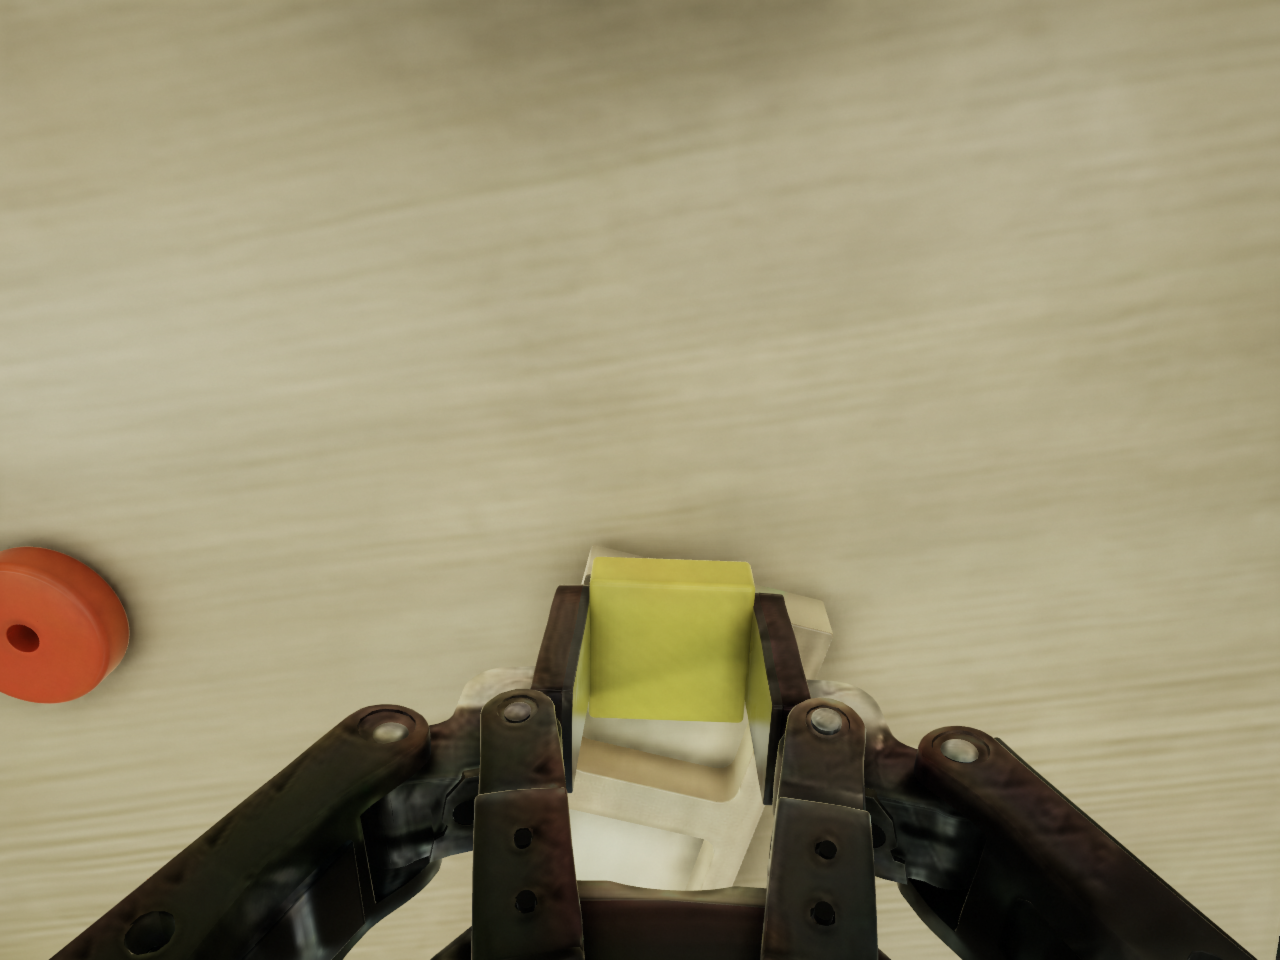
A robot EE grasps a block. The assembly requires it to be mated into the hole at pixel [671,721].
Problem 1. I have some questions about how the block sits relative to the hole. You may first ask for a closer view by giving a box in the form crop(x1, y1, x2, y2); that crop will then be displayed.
crop(310, 250, 1020, 960)
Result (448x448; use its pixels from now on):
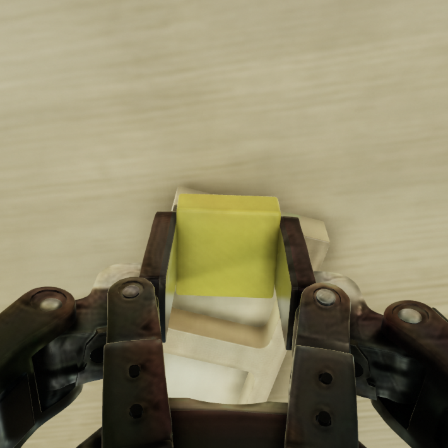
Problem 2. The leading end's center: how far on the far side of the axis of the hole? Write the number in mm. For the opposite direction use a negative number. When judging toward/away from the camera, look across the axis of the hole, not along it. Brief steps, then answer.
Leading end at [226, 237], hole at [228, 297]
Gap along the axis ≈ 3.2 mm
Pushed straight in, it lands at [226, 231]
Its miss has a component of 65.2 px towards the camera
Scale that way ≈ 2.45 px/mm
Offset = 65.2 / 2.45 = 26.6 mm
So: -26.6
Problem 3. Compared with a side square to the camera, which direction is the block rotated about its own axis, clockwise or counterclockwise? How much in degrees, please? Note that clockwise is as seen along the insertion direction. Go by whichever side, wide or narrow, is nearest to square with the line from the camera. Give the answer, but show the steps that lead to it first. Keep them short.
Across its leading end, its midline runs from [178, 235] to [274, 238]
Square to the camera, that would run from [178, 237] to [274, 236]
So it's rolled about 3° clockwise
So: Clockwise, 3°
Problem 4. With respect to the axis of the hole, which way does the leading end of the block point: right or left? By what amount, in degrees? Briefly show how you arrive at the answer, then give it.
Leading end at [226, 237]
10 mm back along its center line: [226, 254]
If it were straight, that would be at [226, 254]
The difference has a component of 0.5 px right
At about 3.21 px/mm, that's 0.5 / 3.21 = 0.2 mm
Its tail end leans asin(0.2 / 10) = 1° that way, so its leading end points left
So: Left, 1°
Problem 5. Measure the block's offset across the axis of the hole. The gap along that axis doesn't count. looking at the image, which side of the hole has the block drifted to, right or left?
left
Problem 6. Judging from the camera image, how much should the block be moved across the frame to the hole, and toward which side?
0.8 mm toward the right
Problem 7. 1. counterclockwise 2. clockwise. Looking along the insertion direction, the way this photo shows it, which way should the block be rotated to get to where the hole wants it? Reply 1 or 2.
2
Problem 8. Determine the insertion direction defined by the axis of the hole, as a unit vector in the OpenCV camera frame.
[0.03, -0.38, 0.92]
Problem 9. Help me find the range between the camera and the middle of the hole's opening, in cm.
19.9 cm
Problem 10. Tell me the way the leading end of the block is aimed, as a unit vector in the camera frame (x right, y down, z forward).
[0.02, -0.38, 0.92]
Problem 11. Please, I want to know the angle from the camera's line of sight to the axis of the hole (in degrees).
38°
